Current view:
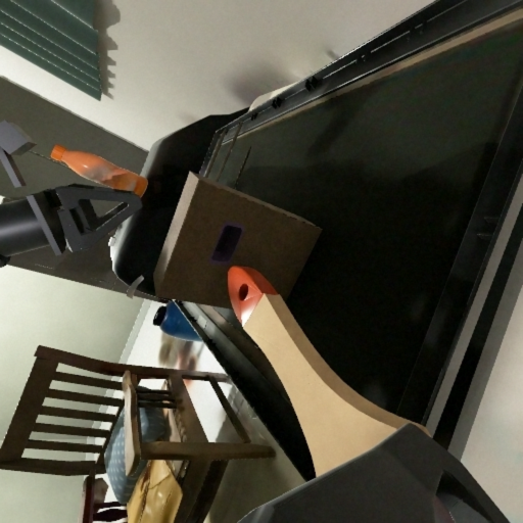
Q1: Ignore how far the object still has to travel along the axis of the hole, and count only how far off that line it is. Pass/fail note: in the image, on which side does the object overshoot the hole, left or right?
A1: Left
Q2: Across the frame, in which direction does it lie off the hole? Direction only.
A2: left
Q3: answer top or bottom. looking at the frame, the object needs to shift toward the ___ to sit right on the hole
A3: top
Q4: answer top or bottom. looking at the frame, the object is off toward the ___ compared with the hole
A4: bottom
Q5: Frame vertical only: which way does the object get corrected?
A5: Toward the top
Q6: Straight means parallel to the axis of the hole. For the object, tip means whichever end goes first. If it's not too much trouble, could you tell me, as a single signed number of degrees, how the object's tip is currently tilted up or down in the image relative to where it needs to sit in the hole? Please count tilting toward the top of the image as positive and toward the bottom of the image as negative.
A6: +9°
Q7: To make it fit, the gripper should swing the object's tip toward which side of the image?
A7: Right
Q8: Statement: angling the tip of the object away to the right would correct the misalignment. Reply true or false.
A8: true
